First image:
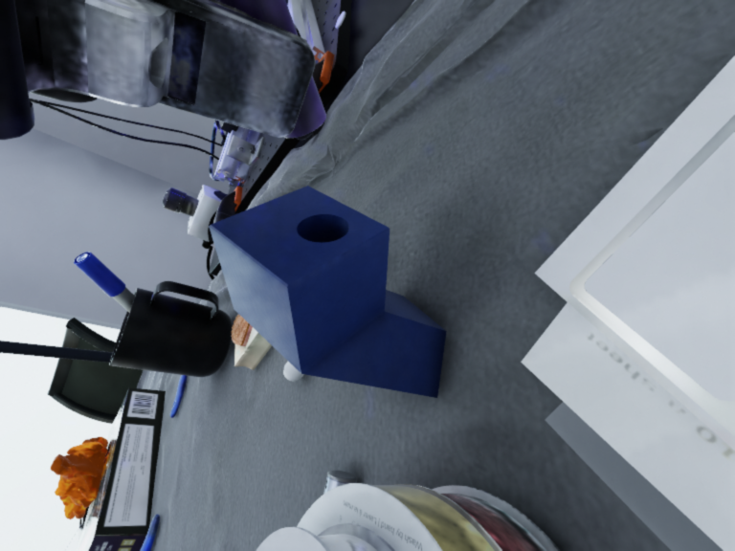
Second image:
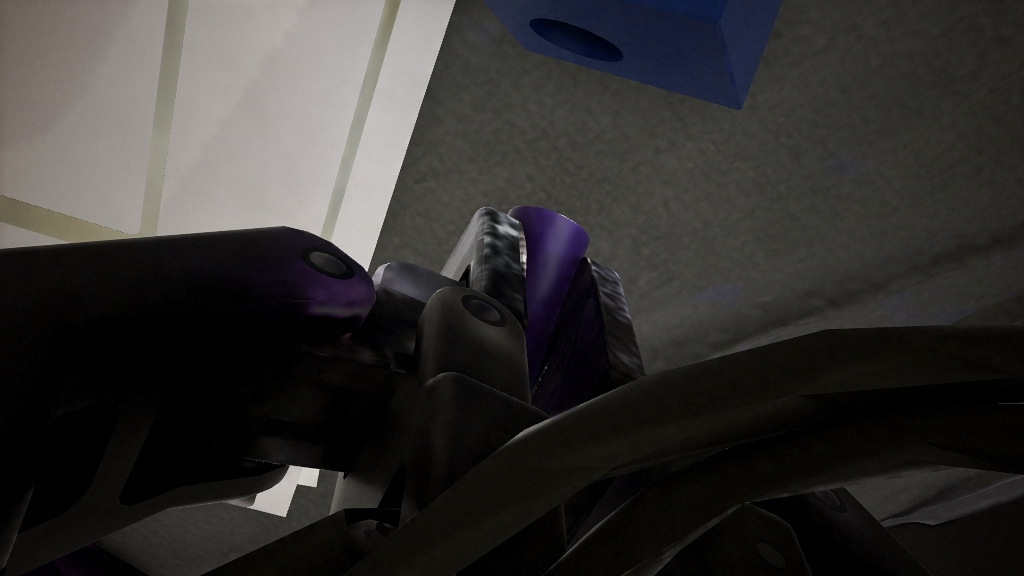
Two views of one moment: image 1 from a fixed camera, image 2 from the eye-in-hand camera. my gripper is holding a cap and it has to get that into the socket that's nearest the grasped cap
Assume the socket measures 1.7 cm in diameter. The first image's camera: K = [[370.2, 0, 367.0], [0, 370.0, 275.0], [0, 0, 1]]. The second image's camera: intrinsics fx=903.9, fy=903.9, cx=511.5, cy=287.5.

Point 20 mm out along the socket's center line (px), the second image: (534, 152)
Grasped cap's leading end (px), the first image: (302, 124)
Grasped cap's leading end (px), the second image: (549, 226)
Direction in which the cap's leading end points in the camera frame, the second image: [0.36, -0.89, 0.29]
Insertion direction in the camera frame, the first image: [-0.02, 0.77, 0.64]
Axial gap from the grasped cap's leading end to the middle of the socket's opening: 31.0 mm
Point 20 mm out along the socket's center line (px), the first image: (319, 169)
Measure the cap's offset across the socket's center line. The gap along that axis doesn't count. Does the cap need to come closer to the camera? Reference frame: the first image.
Yes.
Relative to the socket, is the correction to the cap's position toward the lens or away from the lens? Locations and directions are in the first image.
Toward the lens
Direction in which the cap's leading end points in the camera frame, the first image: [0.25, 0.63, 0.74]
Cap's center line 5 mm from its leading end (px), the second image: (539, 253)
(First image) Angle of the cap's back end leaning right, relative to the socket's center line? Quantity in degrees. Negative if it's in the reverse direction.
-17
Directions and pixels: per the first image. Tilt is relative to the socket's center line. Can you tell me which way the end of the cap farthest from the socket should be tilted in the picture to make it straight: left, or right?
Right
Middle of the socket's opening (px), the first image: (323, 227)
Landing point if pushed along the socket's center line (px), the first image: (311, 218)
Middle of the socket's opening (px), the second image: (576, 40)
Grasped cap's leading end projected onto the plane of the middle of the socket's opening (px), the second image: (614, 52)
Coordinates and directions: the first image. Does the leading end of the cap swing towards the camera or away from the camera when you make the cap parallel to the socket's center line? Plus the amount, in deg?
7 degrees towards
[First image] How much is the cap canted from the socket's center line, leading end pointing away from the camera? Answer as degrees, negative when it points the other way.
7
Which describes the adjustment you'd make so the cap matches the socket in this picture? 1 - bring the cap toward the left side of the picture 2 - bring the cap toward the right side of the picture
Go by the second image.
1
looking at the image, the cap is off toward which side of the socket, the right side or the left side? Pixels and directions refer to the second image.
the right side
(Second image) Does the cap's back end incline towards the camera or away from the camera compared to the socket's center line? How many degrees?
18 degrees towards
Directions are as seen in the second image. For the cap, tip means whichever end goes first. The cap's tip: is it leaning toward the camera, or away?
away
